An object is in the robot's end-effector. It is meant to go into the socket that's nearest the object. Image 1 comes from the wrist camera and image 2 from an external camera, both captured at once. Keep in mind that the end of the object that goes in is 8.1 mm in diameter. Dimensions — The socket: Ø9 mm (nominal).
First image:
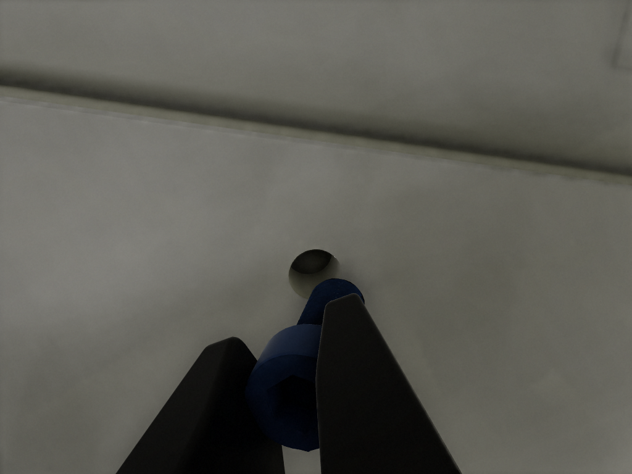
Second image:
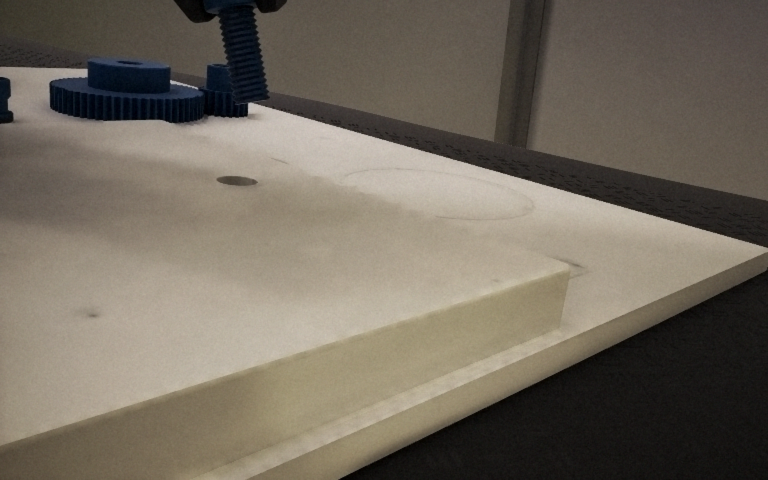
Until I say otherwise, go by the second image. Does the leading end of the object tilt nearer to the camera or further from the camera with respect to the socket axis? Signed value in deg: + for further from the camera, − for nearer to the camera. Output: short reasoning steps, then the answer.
If it were straight, the object would be seen about 82° from end-on
It's seen about 91° from end-on
Its rear end leans 91 - 82 = 9° further from the camera, so its leading end points nearer to the camera
Answer: -9
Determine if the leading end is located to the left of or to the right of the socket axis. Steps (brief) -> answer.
Leading end at (252, 102), socket at (237, 180)
Gap along the axis ≈ 17.9 mm
Pushed straight in, it lands at (247, 181)
Its miss has a component of 10.8 px to the right
Scale that way ≈ 4.48 px/mm
Offset = 10.8 / 4.48 = 2.4 mm
Answer: right
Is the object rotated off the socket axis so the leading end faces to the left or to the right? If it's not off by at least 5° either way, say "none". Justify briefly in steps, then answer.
Leading end at (252, 102)
20 mm back along its center line: (235, 8)
If it were straight, that would be at (257, 7)
The difference has a component of 22.4 px to the left
At about 4.77 px/mm, that's 22.4 / 4.77 = 4.7 mm
Its rear end leans asin(4.7 / 20) = 14° that way, so its leading end points to the right
Answer: right
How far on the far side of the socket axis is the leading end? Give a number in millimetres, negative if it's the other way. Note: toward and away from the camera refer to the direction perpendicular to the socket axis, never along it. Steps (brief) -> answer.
The second image: leading end at (252, 102), socket at (237, 180)
The first image: leading end at (337, 302), socket at (315, 274)
Let g be the gap along the axis, d the offset away from the second image's camera, and s the offset to the right in the second image
s ≈ 2.4 mm
In the second image it looks 17.4 mm out along the axis: 0.97 g + 0.24 d = 17.4
In the first image it looks 4.8 mm out along the axis: 0.34 g - 0.81 d - 0.48 s = 4.8
Solving: g = 17.9 mm, d = 0.2 mm
Answer: 0.2
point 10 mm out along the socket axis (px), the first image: (321, 295)
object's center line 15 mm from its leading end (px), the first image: (319, 349)
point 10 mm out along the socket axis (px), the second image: (239, 136)
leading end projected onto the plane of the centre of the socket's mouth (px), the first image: (324, 264)
